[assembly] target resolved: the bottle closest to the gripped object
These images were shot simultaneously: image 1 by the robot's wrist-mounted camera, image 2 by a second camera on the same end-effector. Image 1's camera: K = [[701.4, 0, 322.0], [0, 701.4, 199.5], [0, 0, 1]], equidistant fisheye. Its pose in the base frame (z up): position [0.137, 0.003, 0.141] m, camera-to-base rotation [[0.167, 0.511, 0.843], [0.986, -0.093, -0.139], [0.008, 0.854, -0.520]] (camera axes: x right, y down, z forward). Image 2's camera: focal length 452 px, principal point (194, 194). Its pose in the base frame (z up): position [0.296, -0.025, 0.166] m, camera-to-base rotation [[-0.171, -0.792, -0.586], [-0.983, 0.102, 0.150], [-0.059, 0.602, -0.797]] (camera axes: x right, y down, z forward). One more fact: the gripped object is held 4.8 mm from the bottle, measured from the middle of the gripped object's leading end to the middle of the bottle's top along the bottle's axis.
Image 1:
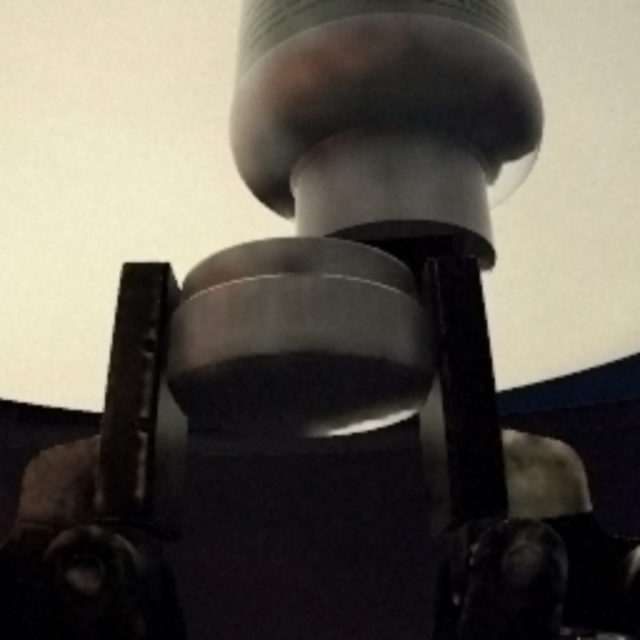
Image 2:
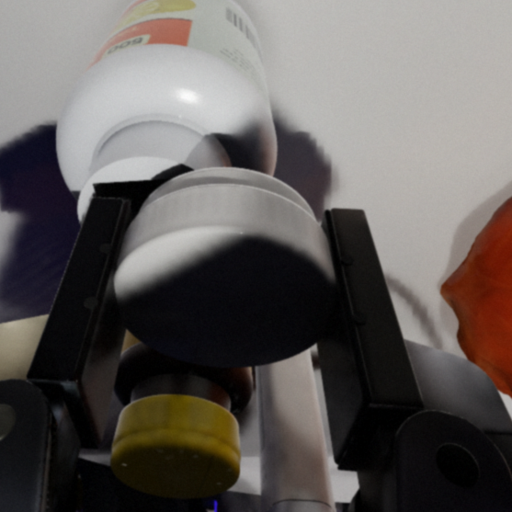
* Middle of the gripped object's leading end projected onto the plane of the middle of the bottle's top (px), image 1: (299, 269)

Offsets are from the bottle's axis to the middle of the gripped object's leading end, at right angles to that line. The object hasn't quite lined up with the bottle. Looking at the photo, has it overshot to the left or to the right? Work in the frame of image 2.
It has overshot to the right.
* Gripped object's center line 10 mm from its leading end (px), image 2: (223, 278)

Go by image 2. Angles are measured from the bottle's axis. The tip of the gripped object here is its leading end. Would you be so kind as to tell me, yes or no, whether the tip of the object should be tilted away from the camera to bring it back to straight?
Yes

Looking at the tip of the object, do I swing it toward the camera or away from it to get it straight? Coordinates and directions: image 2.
Away
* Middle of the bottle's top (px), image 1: (396, 269)
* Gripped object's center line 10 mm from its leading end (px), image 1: (299, 358)
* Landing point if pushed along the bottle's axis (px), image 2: (225, 223)
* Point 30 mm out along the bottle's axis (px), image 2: (127, 344)
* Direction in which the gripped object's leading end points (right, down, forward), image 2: [0.08, -0.65, 0.76]
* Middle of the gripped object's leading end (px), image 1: (299, 297)
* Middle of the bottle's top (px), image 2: (152, 220)
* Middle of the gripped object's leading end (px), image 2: (225, 239)
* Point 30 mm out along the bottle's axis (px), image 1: (406, 458)
